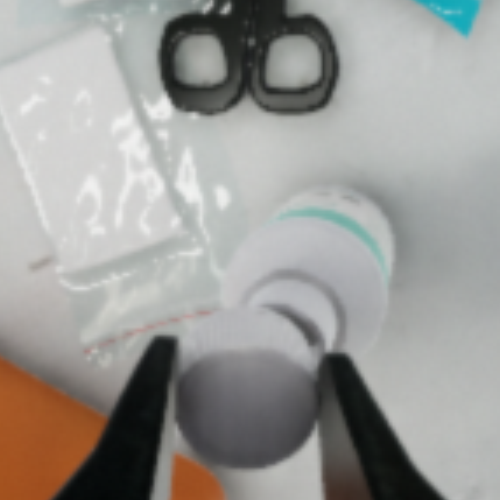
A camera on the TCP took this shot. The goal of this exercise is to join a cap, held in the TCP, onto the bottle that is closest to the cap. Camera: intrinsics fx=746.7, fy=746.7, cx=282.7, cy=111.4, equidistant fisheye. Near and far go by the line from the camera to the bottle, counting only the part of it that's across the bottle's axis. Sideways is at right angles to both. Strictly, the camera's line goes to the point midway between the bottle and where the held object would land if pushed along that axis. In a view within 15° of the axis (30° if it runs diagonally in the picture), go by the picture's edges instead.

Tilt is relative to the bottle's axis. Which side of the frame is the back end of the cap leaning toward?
Right
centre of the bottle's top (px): [276, 350]
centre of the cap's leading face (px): [244, 367]
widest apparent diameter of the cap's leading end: 134 px
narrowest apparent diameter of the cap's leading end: 120 px
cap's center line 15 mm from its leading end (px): [246, 399]
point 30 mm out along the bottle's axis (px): [246, 407]
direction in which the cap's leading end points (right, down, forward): [-0.07, -0.07, 1.00]
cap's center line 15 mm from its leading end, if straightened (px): [226, 397]
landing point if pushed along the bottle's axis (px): [260, 342]
